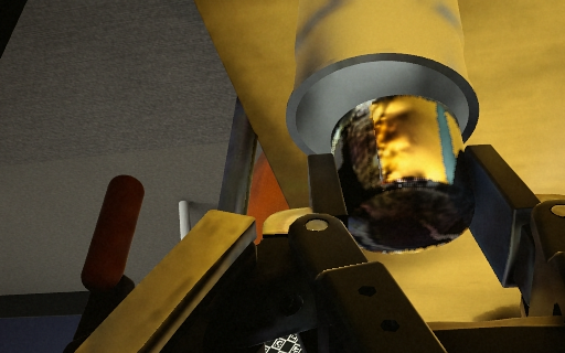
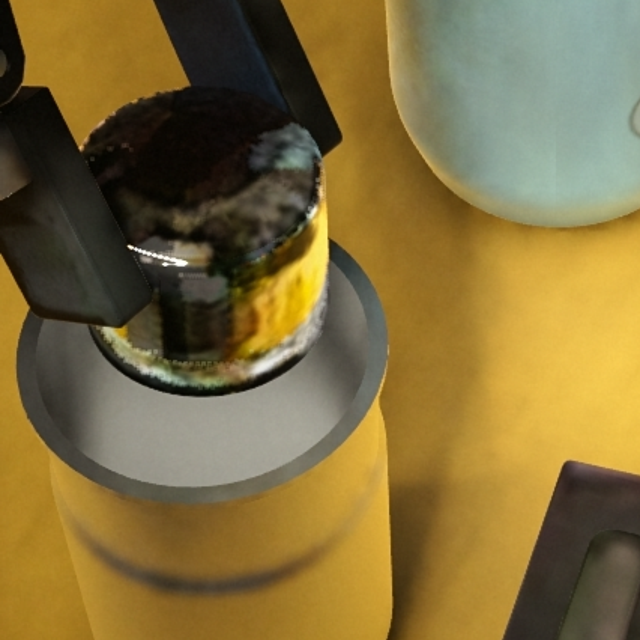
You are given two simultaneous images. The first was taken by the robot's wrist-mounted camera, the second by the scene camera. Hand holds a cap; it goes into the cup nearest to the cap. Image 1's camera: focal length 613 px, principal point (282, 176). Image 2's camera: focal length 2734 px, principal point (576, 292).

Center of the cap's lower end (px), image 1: (393, 135)
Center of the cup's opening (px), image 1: (380, 119)
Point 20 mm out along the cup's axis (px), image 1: (382, 173)
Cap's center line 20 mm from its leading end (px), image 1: (401, 191)
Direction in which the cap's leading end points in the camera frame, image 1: [0.00, -0.81, 0.58]
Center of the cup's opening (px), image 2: (203, 351)
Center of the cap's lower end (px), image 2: (208, 304)
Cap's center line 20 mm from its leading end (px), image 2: (198, 217)
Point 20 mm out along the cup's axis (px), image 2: (190, 272)
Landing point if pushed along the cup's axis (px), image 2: (212, 332)
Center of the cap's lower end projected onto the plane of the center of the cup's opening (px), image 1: (392, 117)

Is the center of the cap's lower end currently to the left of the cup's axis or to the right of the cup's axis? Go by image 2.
Right

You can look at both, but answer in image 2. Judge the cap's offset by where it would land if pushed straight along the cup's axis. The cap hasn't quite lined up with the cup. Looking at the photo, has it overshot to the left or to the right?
It has overshot to the right.

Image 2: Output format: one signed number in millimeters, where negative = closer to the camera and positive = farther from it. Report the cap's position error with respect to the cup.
3

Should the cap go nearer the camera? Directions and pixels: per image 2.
Yes

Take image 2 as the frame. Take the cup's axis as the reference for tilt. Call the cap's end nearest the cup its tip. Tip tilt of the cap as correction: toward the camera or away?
As correction, the tip should be tilted 3° away from the camera.

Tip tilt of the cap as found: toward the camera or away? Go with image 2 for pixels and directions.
As found, the tip is tilted 3° toward the camera.

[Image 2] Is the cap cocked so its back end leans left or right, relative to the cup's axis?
Right

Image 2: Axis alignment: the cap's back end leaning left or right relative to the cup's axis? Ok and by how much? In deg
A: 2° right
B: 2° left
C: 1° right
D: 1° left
A

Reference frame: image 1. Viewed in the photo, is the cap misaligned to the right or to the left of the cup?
Right

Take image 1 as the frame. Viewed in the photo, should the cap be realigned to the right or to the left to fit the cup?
Left
